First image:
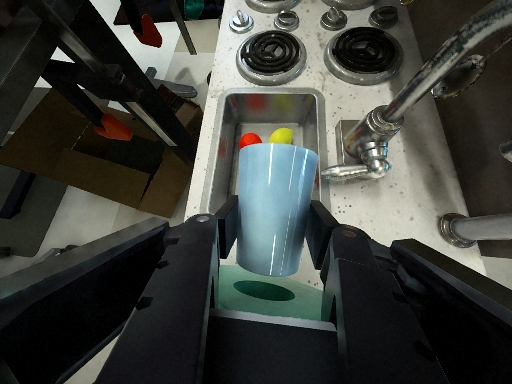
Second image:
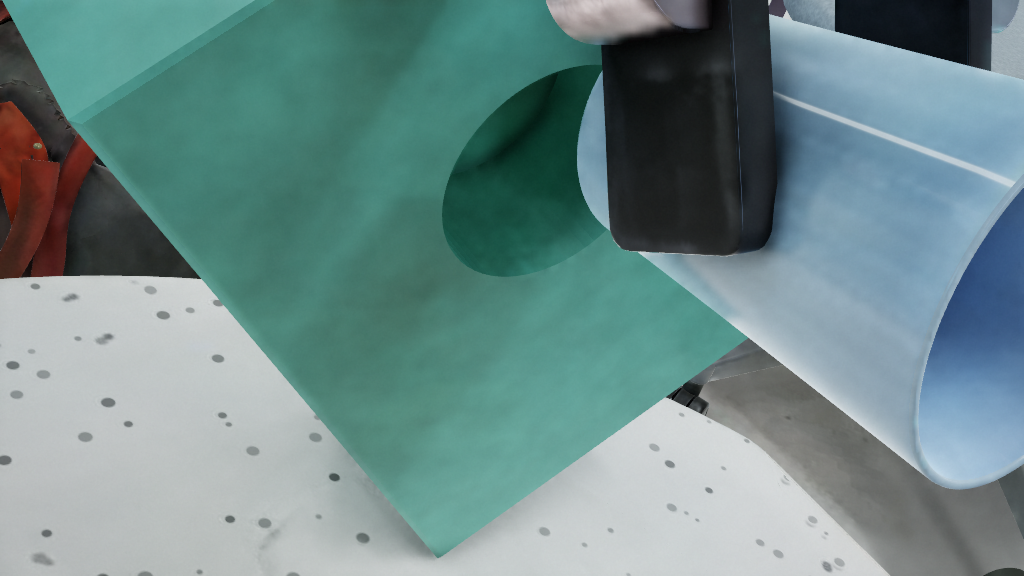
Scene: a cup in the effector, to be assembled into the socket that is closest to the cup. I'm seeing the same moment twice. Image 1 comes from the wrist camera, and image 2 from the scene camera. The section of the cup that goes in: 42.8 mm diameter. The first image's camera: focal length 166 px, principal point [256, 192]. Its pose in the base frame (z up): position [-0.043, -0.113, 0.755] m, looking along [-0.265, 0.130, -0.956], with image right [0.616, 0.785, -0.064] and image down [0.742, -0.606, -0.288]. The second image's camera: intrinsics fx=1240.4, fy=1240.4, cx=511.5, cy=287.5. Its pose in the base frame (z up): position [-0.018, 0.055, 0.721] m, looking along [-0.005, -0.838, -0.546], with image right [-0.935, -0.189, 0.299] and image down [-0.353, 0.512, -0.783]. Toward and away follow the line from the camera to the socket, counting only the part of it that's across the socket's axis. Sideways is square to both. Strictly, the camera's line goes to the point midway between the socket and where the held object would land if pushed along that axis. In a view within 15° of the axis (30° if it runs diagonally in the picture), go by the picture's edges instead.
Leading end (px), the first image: [267, 263]
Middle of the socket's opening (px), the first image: [263, 289]
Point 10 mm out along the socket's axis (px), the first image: [265, 273]
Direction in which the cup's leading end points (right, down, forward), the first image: [-0.11, 0.99, -0.06]
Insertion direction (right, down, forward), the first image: [-0.15, 0.95, -0.28]
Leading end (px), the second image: [672, 121]
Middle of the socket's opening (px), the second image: [554, 176]
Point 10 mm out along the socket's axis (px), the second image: [585, 209]
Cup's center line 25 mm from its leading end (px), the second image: [792, 181]
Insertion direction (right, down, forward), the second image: [-0.51, -0.61, 0.60]
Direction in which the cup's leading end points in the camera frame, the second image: [-0.58, -0.42, 0.70]
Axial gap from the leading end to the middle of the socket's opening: 19.8 mm
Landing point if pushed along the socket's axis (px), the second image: [600, 56]
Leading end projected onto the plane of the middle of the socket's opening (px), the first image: [262, 300]

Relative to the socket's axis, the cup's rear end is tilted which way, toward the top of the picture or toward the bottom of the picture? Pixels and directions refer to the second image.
Up

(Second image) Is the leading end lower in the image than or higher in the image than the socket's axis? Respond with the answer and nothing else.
Higher

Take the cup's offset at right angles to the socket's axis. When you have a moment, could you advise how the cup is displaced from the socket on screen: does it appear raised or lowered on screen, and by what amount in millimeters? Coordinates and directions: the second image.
Raised, 19.6 mm

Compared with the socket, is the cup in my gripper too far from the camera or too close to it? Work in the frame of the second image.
It's too close to the camera.

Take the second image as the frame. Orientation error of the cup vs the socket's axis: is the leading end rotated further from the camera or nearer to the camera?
Further

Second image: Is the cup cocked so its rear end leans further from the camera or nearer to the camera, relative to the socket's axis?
Nearer

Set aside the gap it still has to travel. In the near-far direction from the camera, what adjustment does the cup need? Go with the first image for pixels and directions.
Move it farther from the camera.

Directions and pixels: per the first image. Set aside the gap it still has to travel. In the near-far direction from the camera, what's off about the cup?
It's too near the camera.

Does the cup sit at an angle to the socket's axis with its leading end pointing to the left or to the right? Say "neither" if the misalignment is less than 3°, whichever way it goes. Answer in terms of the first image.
neither
